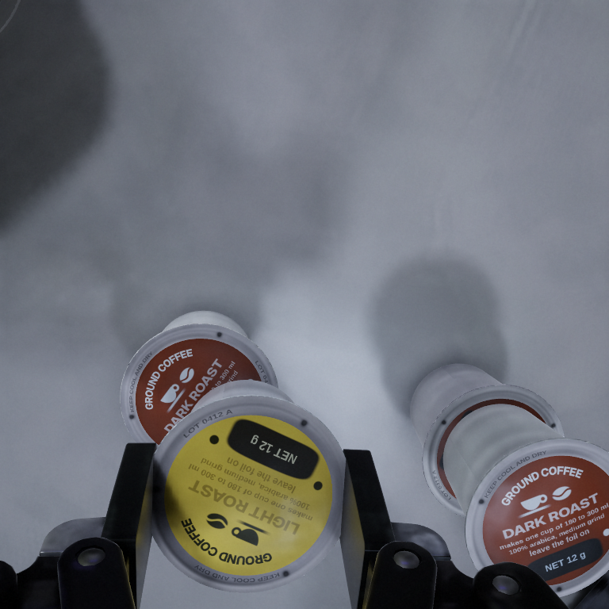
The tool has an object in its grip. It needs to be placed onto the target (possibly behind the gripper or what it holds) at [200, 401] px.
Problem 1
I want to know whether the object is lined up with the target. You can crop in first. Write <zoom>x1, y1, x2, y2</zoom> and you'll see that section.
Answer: <zoom>90, 299, 400, 609</zoom>
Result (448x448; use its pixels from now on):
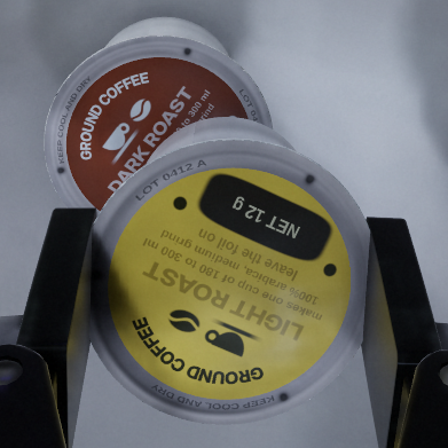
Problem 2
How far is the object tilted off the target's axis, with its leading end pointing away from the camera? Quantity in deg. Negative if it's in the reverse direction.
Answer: 6
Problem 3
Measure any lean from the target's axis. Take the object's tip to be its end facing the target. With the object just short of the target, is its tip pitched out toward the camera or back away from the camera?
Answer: Back away from the camera
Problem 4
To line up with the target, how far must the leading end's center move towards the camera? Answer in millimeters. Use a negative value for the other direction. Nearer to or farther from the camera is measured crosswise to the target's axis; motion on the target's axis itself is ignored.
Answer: 6.8
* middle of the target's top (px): [160, 148]
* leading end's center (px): [224, 201]
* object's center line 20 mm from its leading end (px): [227, 234]
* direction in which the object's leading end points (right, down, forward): [-0.10, -0.13, 0.99]
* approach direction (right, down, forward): [-0.11, -0.23, 0.97]
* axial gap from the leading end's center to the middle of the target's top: 13.6 mm
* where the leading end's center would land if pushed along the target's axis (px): [223, 176]
